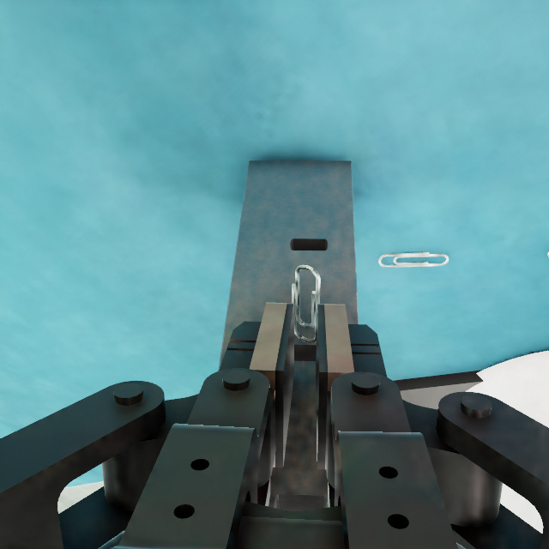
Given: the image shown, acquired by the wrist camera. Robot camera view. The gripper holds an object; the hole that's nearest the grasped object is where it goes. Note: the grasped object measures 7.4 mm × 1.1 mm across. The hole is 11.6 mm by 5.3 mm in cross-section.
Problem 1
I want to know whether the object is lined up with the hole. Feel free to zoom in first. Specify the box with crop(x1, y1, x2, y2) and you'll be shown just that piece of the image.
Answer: crop(250, 250, 370, 370)
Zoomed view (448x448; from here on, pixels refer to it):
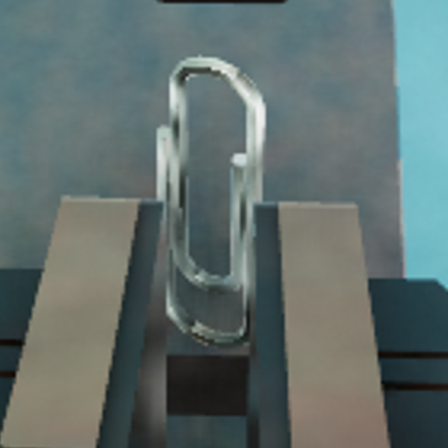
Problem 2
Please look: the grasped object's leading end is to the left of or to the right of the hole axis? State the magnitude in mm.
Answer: 0 mm
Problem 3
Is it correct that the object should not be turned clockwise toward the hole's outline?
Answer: Yes
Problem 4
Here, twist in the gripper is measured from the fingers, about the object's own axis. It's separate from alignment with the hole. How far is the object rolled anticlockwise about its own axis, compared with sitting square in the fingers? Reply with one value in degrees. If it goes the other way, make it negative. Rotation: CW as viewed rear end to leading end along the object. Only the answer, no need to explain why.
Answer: -24
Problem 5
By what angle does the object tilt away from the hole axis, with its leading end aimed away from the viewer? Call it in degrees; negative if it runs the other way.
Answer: 0
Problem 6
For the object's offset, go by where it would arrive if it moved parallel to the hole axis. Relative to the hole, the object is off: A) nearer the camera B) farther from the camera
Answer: B
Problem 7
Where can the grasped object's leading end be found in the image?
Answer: (209, 341)
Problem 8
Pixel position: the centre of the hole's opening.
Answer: (209, 385)
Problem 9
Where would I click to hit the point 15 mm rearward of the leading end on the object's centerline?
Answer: (209, 199)
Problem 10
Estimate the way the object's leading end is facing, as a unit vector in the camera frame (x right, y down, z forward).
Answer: [0.03, 0.70, 0.72]
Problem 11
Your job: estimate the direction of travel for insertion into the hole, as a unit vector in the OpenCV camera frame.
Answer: [0.04, 0.70, 0.71]
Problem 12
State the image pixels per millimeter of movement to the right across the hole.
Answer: 14.2
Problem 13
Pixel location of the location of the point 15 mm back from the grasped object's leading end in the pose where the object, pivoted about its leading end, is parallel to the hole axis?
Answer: (207, 199)
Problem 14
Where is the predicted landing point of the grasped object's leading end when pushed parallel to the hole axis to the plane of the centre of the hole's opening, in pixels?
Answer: (209, 360)
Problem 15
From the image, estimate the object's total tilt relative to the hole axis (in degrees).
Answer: 0
